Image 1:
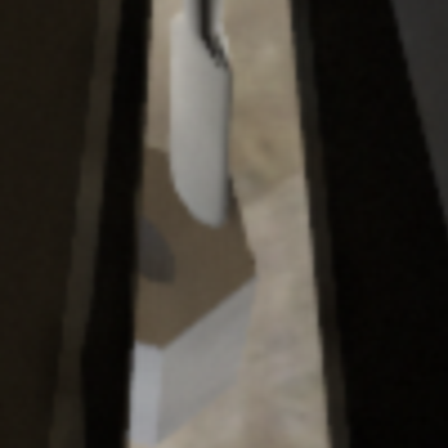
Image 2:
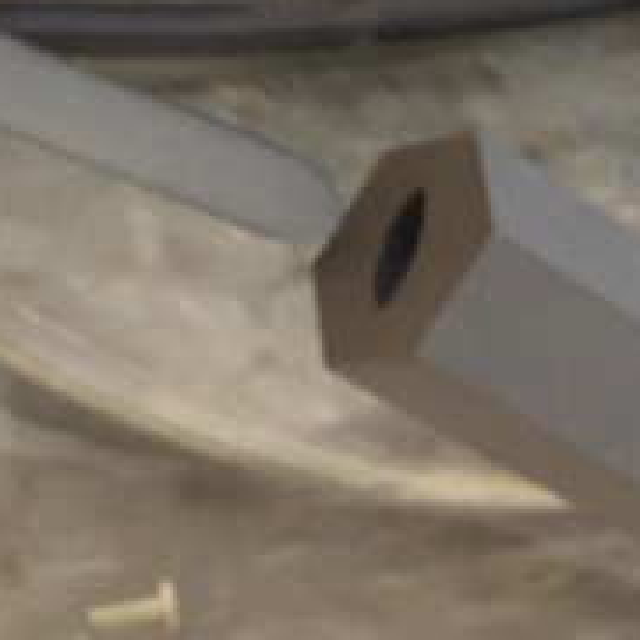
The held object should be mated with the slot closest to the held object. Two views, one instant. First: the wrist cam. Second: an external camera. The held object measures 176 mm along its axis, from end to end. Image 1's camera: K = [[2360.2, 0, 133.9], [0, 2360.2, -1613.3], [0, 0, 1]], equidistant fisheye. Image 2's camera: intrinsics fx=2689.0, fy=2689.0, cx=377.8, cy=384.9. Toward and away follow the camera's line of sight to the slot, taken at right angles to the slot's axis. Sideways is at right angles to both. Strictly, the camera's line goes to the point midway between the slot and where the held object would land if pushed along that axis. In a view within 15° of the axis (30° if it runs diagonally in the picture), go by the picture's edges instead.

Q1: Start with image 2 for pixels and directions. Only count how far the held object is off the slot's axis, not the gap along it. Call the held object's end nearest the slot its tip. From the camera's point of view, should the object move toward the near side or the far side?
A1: Toward the near side.
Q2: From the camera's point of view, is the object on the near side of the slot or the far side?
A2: The far side.
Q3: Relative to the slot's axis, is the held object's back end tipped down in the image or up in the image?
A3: down
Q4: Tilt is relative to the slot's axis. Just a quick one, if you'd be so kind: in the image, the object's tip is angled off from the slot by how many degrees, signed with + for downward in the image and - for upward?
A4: -8°
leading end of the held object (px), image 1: [197, 214]
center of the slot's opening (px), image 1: [136, 240]
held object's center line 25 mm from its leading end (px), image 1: [200, 69]
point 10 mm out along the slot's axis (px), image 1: [137, 205]
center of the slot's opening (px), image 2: [399, 248]
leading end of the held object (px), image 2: [340, 217]
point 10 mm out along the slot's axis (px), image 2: [288, 181]
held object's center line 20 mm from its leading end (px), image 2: [87, 116]
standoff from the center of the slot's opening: 2.2 mm
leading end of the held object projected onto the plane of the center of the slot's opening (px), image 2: [364, 231]
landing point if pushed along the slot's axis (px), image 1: [196, 222]
